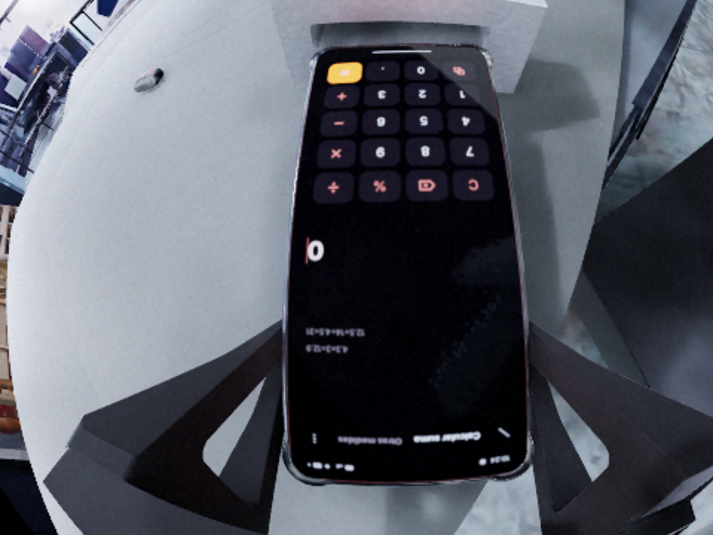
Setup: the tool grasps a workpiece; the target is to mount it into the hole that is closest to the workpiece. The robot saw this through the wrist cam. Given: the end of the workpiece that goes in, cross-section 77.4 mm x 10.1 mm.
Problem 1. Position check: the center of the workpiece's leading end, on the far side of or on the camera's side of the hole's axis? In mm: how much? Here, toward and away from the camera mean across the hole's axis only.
far side, 1.7 mm

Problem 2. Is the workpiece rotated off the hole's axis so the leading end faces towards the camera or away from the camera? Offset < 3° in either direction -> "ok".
towards

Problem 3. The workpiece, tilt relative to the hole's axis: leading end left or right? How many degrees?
right, 1°

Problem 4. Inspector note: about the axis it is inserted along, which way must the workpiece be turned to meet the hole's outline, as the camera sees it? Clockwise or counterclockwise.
clockwise

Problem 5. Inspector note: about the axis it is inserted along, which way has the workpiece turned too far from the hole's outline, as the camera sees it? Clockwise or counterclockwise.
counterclockwise

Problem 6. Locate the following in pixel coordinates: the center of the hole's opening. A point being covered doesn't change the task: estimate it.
(400, 34)

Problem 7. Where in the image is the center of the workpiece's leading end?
(400, 47)

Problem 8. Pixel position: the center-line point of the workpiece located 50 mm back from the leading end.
(401, 141)

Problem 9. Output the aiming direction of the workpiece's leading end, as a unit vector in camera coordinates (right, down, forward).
[-0.03, -0.95, 0.32]

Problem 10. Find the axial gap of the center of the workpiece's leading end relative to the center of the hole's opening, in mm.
8.5 mm

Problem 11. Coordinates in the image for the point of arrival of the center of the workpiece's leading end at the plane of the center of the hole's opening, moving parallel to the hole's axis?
(400, 36)

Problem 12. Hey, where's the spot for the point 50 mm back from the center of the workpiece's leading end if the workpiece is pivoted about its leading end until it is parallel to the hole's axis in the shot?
(403, 135)
